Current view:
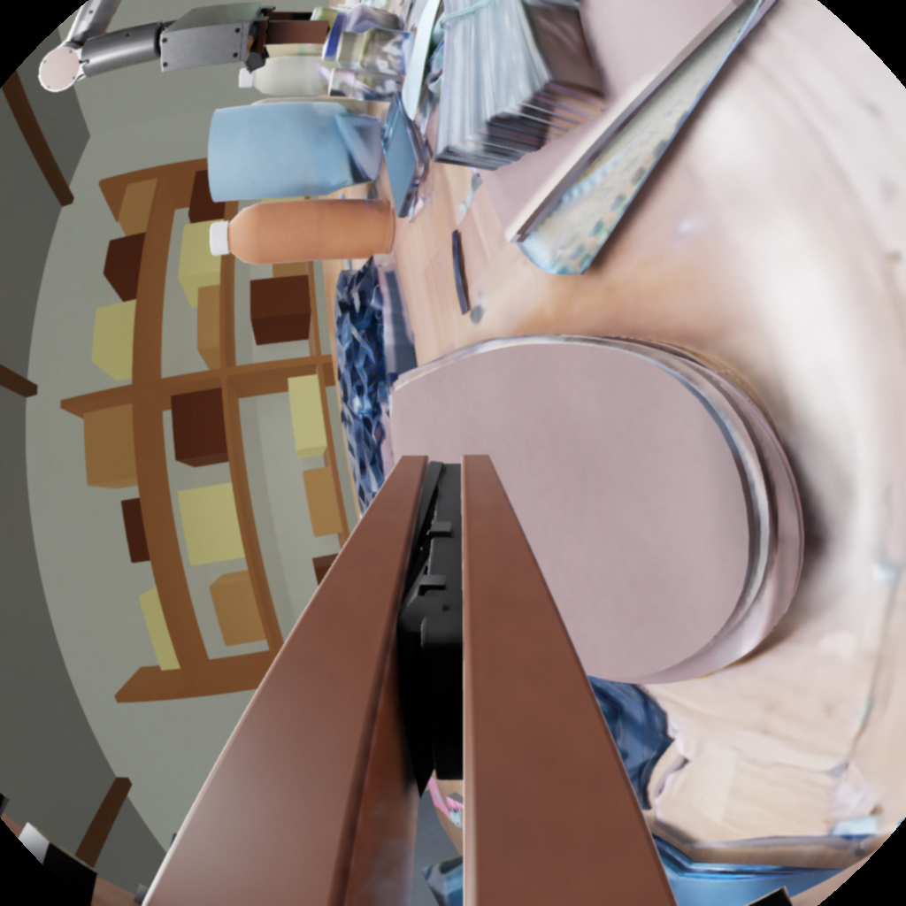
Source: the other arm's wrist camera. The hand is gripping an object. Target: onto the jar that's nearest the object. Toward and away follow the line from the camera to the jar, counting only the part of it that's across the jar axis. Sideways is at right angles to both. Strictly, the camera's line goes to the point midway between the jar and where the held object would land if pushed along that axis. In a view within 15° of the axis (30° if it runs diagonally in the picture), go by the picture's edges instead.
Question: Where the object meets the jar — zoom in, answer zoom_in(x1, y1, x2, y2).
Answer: zoom_in(280, 0, 380, 100)
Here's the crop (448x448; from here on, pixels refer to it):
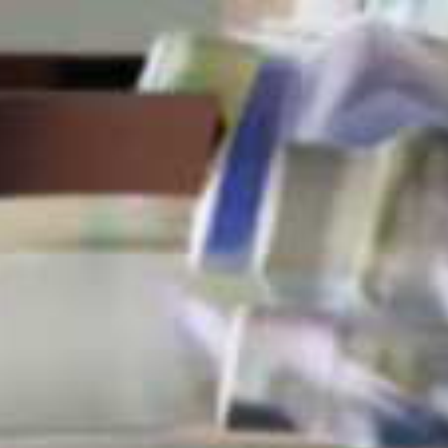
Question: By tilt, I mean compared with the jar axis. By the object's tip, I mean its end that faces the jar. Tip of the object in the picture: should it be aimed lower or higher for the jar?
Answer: higher
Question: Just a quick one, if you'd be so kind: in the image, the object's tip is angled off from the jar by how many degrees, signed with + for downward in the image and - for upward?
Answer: +10°
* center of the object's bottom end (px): (224, 127)
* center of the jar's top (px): (268, 206)
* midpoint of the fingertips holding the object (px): (202, 123)
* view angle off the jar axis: 84°
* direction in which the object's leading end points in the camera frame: [0.84, -0.09, 0.53]
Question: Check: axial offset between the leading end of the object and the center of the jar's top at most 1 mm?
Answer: no
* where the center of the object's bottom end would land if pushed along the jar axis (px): (280, 130)
